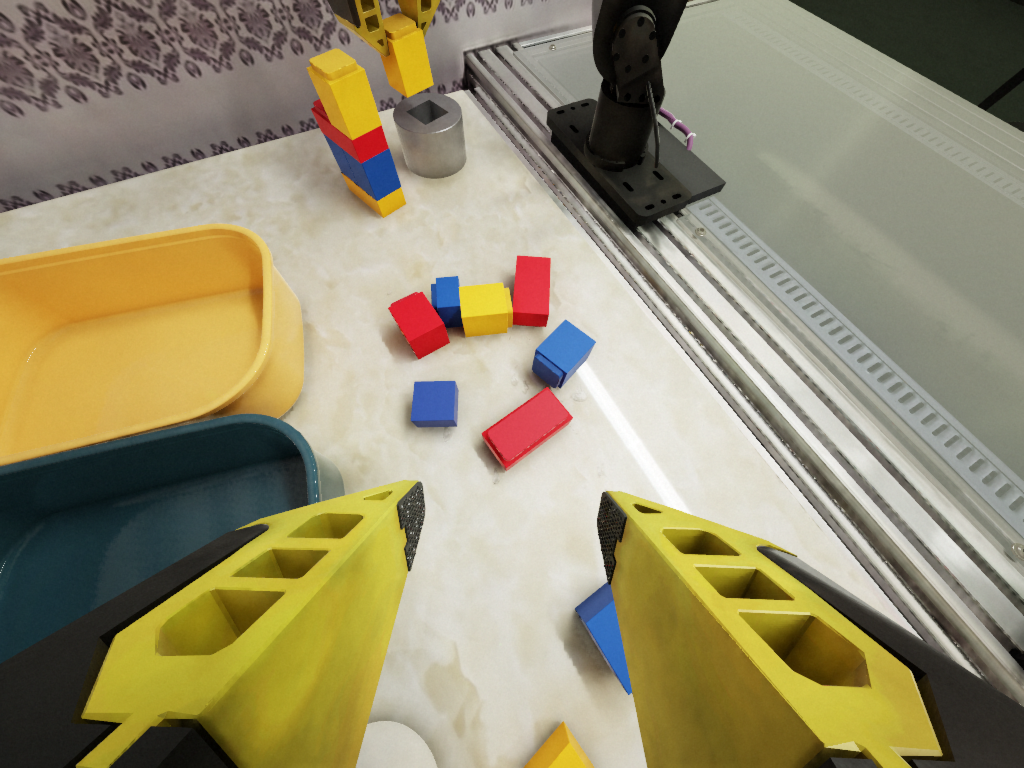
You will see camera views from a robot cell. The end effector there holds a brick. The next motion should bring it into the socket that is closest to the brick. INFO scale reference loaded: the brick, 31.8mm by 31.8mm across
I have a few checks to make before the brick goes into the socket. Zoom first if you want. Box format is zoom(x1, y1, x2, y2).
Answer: zoom(350, 0, 550, 200)
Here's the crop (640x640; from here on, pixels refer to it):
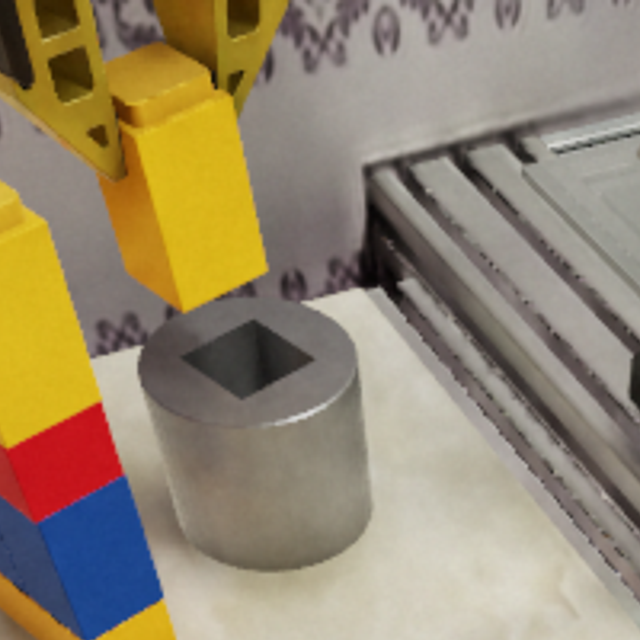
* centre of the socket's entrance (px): (247, 358)
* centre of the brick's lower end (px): (197, 272)
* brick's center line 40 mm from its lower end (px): (149, 87)
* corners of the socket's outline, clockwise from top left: (178, 357), (253, 318), (316, 359), (241, 400)
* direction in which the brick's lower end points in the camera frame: [0.04, 0.39, 0.92]
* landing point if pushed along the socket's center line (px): (217, 368)

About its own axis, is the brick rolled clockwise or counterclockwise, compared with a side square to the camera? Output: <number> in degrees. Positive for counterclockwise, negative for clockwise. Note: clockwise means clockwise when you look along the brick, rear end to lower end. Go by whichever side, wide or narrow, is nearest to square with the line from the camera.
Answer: 26

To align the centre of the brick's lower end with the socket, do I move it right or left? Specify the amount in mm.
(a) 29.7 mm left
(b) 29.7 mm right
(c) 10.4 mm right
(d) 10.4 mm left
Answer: c

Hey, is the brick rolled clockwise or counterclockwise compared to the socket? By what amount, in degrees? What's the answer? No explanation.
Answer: clockwise, 4°

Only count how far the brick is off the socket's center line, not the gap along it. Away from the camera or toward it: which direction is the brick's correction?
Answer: Away from the camera.

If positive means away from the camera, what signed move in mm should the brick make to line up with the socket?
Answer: +3.6 mm

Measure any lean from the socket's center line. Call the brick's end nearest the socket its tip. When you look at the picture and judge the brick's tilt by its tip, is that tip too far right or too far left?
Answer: The tip is too far right.

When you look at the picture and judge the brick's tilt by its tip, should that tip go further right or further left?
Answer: The tip should go further left.

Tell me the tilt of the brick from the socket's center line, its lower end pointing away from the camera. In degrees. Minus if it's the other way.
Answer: -1
